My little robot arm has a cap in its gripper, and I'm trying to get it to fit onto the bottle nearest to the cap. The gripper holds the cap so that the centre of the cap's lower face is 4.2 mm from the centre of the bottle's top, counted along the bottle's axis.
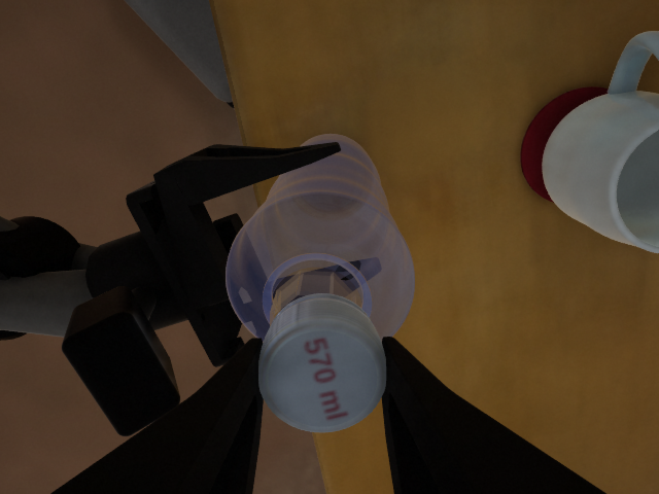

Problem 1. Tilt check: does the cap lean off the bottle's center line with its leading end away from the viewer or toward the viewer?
Away

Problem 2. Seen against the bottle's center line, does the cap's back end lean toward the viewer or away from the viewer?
Toward

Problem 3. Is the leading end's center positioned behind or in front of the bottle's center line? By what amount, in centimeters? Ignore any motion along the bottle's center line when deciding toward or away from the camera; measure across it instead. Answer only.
Behind, 0.15 cm

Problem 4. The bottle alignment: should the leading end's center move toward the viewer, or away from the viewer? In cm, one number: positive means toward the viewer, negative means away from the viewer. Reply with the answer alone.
0.15

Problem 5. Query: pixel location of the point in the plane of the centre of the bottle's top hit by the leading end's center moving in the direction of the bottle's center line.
(322, 336)

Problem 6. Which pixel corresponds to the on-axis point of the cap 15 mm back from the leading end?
(322, 372)

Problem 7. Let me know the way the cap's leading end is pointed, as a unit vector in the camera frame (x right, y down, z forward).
[-0.03, -0.27, 0.96]

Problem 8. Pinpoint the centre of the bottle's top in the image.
(313, 330)

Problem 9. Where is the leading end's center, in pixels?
(321, 343)

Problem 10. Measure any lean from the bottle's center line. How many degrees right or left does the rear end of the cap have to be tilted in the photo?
3° left.

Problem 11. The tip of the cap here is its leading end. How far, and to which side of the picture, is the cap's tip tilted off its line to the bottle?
3° to the left
